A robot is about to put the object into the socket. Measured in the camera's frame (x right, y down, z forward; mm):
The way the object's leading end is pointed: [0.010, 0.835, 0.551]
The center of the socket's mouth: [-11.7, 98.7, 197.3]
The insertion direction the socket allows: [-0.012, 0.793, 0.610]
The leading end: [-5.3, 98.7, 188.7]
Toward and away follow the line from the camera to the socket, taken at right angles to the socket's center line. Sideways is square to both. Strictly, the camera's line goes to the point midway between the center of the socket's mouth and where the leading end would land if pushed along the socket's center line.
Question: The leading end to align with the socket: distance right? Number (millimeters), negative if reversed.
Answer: -5.8
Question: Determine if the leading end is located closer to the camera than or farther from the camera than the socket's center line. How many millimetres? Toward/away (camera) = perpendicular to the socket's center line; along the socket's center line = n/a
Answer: 7.2 mm closer
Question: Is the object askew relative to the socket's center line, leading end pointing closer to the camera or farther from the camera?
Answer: closer
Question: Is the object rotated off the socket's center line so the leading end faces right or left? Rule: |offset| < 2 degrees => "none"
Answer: none
